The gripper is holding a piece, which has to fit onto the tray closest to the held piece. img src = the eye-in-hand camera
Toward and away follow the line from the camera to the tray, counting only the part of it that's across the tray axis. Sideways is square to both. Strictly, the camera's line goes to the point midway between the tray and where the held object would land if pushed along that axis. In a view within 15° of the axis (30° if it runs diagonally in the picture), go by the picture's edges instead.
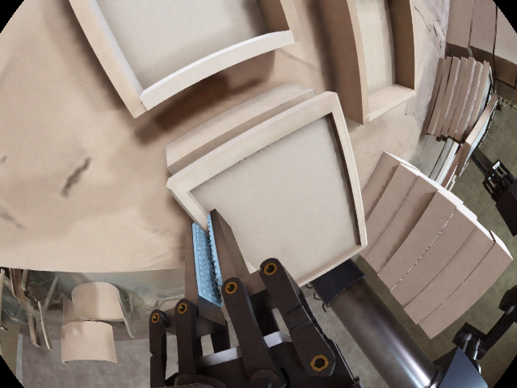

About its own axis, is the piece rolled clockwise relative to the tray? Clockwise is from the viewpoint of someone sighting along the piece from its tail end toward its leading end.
No
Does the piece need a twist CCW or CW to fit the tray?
It needs a 3.6° twist CW.
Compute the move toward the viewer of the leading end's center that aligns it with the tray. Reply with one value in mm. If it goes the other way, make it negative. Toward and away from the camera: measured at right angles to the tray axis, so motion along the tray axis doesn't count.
-1
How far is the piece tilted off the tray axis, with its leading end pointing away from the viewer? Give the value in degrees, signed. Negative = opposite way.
12.0
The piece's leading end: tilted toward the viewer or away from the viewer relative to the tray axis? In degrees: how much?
12.0 degrees away
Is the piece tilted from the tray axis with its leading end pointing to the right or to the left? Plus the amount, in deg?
4.7 degrees right
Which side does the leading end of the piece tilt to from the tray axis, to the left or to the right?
Right
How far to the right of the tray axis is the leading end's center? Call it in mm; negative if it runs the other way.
1
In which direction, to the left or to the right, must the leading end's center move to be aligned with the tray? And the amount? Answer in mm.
1 mm left
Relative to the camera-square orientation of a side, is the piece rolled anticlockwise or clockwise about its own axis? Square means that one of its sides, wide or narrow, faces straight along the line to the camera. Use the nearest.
Clockwise
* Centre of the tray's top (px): [276, 200]
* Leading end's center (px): [293, 219]
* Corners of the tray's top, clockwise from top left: [166, 167], [315, 88], [332, 216], [250, 269]
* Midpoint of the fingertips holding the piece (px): [209, 229]
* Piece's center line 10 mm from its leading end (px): [298, 225]
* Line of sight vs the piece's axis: 43.7 degrees
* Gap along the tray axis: 31 mm
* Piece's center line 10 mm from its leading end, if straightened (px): [299, 226]
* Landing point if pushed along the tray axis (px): [276, 198]
